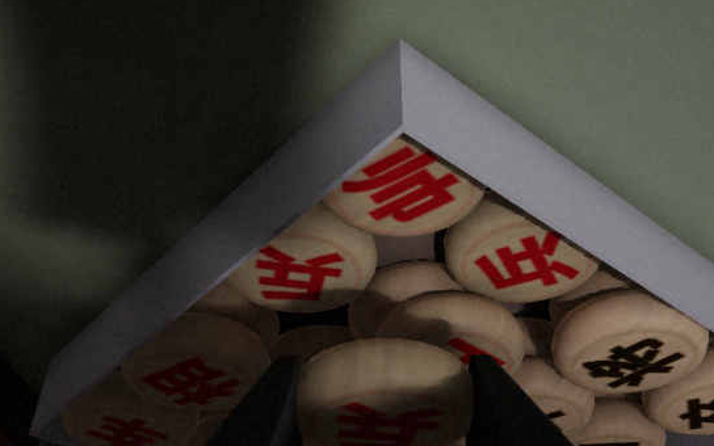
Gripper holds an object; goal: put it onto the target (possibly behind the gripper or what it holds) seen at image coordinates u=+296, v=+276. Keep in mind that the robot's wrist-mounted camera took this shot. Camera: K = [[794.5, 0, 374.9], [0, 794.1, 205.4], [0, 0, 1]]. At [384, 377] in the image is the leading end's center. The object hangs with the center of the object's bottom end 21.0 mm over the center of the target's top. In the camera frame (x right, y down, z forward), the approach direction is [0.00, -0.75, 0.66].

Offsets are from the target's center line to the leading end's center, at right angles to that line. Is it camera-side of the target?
Yes.

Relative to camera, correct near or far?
Far

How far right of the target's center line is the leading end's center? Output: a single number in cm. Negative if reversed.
1.4

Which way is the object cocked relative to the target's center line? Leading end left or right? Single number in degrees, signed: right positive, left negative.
0

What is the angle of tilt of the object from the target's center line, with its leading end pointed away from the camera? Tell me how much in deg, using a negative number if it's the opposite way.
0

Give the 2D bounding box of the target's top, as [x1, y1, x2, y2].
[222, 228, 370, 317]

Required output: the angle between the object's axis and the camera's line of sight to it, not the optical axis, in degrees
61°

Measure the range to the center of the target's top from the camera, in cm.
13.4 cm

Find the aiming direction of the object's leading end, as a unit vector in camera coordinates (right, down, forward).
[-0.01, -0.75, 0.66]

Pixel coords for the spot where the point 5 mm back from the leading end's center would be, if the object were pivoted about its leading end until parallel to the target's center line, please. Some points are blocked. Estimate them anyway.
[384, 408]

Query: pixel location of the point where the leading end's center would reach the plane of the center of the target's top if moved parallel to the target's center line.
[382, 262]

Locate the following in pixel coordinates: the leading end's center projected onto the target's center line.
[288, 389]
